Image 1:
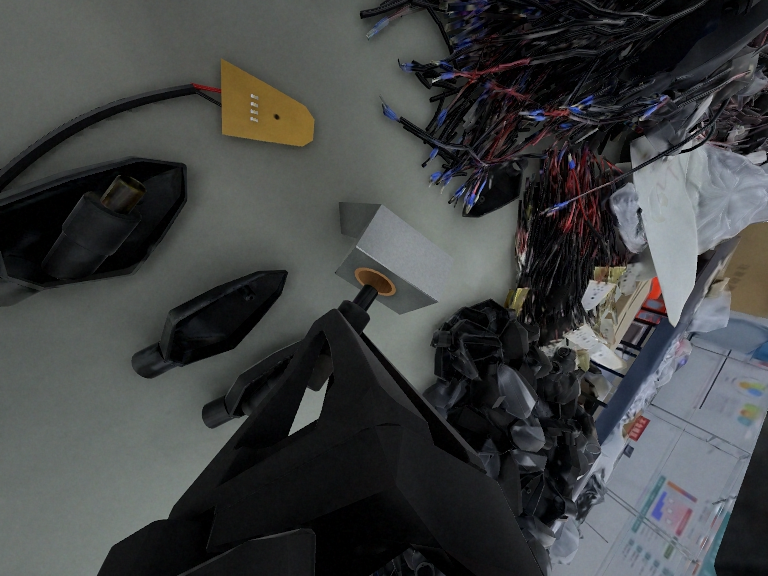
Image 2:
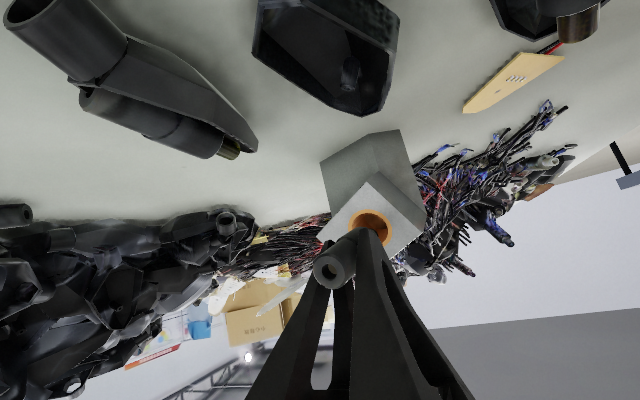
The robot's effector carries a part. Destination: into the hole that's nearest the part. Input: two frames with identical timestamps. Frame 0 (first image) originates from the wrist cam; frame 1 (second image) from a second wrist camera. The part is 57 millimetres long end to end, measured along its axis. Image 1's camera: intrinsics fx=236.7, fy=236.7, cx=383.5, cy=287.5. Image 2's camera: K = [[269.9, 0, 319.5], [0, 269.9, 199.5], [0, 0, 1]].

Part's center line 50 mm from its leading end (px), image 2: (336, 265)
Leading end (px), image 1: (371, 288)
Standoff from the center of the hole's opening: 5.6 mm
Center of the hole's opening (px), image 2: (369, 229)
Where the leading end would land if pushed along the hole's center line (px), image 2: (373, 232)
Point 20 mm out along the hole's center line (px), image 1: (359, 312)
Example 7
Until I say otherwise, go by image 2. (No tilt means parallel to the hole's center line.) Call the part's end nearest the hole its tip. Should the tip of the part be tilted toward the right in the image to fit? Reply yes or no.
no
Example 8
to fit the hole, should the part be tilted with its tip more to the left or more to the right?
left
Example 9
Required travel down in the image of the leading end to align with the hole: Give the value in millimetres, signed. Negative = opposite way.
-1.2
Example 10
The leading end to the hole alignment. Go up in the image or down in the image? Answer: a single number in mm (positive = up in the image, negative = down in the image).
1.2
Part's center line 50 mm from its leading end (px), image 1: (314, 370)
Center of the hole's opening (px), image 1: (374, 282)
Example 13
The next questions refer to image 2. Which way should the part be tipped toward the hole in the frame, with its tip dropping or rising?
rising
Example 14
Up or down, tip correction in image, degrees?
Up 9°
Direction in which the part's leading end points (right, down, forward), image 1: [0.53, -0.78, 0.35]
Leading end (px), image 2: (370, 236)
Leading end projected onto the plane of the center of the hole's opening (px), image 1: (375, 280)
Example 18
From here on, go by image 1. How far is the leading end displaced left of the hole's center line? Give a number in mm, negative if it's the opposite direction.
-0.1
